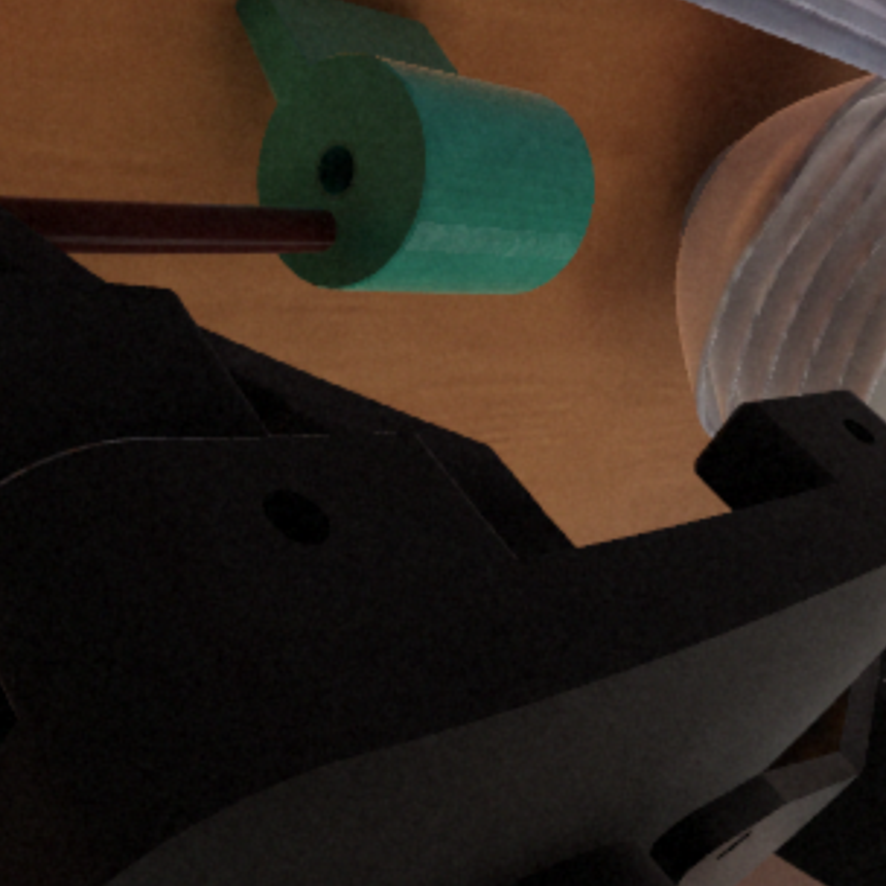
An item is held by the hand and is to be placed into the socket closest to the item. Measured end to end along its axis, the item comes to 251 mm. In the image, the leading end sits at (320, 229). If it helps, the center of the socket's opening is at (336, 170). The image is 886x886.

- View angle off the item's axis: 41°
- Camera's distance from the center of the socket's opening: 18.9 cm
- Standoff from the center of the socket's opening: 4.3 mm
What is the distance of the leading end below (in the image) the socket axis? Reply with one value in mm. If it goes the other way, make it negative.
8.9
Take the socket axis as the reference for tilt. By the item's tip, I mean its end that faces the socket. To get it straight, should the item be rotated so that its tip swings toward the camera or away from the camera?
Toward the camera
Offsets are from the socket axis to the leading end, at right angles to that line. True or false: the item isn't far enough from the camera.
True
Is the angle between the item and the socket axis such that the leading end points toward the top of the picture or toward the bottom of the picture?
Up
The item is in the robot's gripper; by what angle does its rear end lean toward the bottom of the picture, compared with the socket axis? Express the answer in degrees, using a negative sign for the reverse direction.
3
